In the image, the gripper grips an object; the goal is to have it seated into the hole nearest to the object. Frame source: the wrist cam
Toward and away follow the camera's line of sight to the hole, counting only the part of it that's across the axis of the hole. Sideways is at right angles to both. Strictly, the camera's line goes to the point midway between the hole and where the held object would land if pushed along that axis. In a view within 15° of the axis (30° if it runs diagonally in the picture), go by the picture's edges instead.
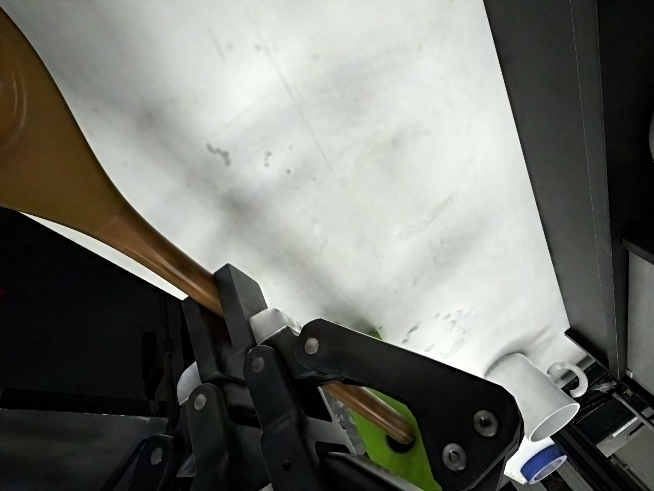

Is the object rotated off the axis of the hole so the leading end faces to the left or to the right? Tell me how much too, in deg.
11° right
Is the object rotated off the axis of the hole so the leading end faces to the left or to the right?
right
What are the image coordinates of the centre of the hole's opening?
(400, 437)
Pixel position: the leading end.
(405, 432)
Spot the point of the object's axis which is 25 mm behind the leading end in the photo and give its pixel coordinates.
(392, 422)
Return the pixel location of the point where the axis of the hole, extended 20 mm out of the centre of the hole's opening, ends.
(394, 427)
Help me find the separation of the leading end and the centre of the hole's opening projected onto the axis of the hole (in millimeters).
4.4
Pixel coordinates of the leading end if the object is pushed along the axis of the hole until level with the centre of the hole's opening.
(406, 434)
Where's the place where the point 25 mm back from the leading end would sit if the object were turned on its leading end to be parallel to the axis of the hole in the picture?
(398, 419)
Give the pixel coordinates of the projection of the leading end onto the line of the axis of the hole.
(398, 435)
